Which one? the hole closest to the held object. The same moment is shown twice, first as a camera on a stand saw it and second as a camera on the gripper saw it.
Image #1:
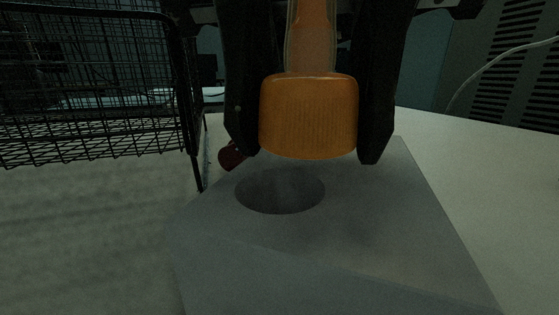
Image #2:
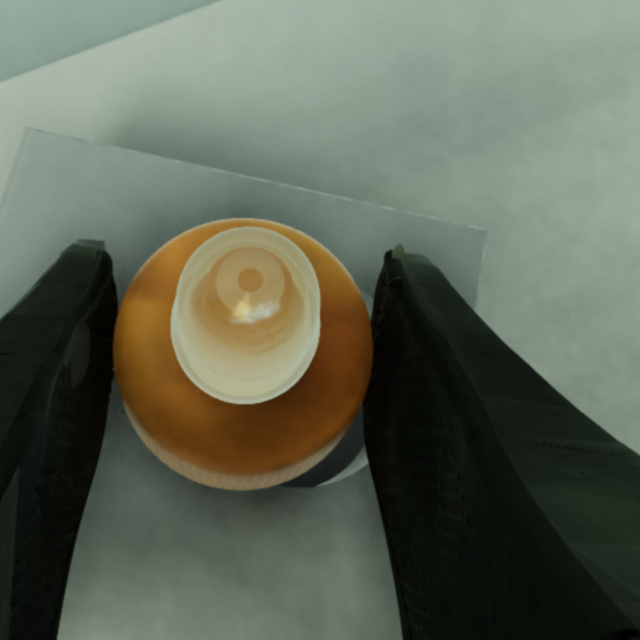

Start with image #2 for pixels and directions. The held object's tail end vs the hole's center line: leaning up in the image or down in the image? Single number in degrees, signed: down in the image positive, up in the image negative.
-1
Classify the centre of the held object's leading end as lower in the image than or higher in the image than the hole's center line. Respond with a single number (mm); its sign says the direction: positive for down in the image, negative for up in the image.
1.1
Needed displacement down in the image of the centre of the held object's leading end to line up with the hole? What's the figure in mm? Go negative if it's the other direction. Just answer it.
-1.1
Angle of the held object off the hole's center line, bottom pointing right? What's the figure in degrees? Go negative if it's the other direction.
1
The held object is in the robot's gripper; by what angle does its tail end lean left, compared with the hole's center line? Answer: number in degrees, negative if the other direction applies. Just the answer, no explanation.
1
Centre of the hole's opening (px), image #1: [279, 187]
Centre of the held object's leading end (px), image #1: [306, 141]
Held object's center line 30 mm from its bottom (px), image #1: [311, 42]
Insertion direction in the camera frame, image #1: [0.01, 0.93, 0.37]
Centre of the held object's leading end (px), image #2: [240, 362]
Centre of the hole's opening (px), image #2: [297, 372]
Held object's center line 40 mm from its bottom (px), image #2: [244, 285]
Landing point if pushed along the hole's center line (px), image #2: [238, 379]
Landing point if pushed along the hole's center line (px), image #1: [304, 186]
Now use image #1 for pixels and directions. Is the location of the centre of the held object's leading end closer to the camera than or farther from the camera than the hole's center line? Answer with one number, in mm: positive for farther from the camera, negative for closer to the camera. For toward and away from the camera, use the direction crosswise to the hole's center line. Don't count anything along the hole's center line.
0.6
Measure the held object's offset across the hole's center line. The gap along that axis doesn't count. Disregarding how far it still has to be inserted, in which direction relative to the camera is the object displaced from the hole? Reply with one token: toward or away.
away
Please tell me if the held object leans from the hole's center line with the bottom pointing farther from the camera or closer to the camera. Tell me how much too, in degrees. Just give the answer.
Farther, 1°
